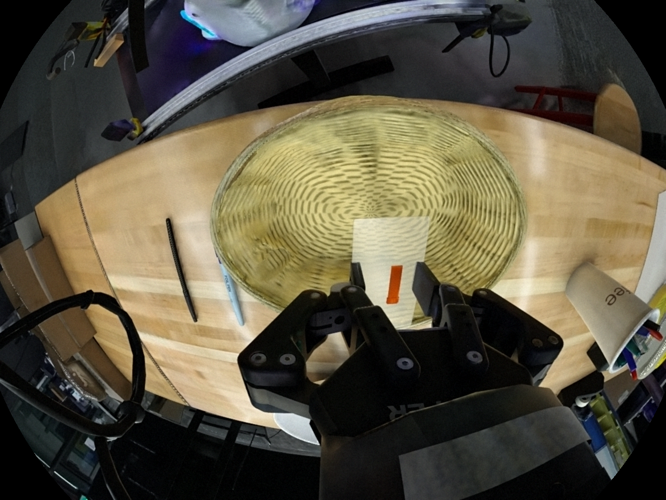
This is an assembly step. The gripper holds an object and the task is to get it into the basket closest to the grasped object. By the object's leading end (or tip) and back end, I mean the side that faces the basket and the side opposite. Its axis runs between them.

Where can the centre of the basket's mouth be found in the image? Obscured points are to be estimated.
(373, 239)

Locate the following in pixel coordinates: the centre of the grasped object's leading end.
(386, 279)

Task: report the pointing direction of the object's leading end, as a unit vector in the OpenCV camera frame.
[-0.02, -0.40, 0.92]

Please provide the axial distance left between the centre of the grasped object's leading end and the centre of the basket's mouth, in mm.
6.6 mm

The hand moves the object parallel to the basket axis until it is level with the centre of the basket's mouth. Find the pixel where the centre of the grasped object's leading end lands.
(385, 274)

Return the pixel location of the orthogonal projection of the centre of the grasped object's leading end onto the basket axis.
(374, 243)

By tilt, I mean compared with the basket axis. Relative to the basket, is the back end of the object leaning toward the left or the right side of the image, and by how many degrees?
Toward the right side, 8 degrees

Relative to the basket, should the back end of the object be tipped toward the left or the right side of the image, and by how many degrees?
Toward the left side, 8 degrees

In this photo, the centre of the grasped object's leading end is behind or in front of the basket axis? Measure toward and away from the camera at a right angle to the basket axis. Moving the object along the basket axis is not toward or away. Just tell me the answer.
Behind

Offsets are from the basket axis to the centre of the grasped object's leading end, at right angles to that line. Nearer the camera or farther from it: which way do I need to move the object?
Nearer the camera.
